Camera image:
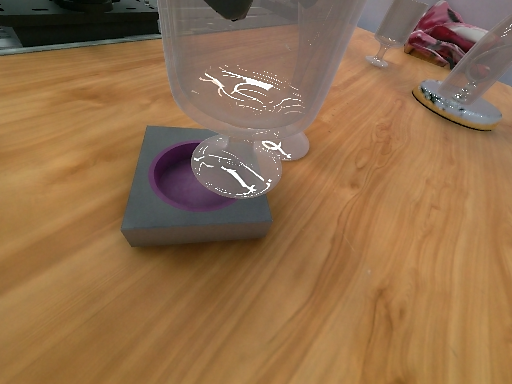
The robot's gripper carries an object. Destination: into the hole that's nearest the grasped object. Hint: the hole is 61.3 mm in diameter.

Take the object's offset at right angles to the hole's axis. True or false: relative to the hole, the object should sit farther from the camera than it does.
True

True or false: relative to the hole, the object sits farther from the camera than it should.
False

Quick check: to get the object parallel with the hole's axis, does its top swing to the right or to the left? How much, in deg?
Right, 1°

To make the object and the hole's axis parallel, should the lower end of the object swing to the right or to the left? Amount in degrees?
Left, 1°

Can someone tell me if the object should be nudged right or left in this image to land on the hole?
It should be nudged left.

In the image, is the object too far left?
No

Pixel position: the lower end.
(237, 164)

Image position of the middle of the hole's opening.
(202, 170)

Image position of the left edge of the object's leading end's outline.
(192, 161)

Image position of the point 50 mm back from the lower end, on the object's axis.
(249, 84)

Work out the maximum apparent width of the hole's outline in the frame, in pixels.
92 px

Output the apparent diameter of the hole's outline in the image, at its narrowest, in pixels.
65 px

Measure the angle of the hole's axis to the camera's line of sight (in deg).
44°

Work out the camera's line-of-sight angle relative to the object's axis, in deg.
47°

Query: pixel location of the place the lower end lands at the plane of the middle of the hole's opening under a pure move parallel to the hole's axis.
(235, 180)

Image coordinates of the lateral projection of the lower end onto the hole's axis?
(201, 154)

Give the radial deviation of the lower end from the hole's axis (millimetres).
23.8 mm
